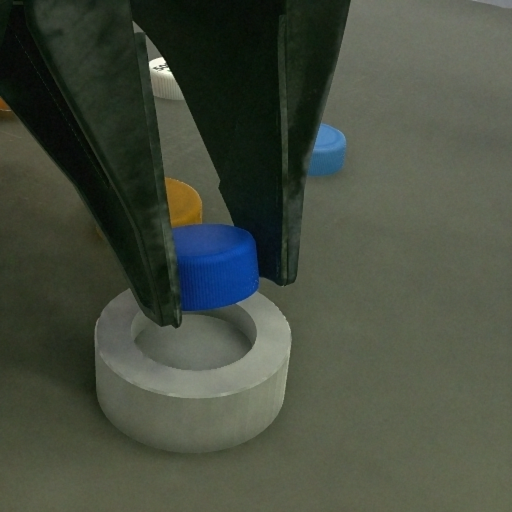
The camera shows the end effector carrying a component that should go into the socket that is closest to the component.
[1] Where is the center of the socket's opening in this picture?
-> (194, 329)
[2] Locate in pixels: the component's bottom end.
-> (200, 287)
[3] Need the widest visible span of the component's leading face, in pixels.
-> 118 px
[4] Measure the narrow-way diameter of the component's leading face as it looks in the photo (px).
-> 43 px
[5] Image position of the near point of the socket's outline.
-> (191, 370)
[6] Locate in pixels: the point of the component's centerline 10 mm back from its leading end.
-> (197, 251)
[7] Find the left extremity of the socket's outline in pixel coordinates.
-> (131, 326)
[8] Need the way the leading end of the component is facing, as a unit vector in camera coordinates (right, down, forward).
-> [0.06, 0.94, 0.33]
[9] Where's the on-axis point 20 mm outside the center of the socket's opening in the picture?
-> (197, 269)
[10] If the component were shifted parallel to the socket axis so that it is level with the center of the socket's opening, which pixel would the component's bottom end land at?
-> (198, 334)
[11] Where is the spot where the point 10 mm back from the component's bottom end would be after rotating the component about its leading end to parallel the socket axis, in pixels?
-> (202, 255)
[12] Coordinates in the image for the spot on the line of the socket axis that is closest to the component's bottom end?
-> (196, 282)
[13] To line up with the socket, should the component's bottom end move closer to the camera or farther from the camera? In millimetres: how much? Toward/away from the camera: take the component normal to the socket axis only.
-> Farther, 2.3 mm
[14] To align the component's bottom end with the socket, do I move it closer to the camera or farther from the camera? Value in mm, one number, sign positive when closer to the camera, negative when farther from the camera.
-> -2.3
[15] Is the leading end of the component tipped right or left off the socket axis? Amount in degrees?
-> Right, 8°
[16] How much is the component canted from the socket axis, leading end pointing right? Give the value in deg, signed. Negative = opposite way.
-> +8
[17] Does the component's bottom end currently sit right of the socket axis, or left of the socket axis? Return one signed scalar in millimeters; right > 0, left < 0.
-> +1.2
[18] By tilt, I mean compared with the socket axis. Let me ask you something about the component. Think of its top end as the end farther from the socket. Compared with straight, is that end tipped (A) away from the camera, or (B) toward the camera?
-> A
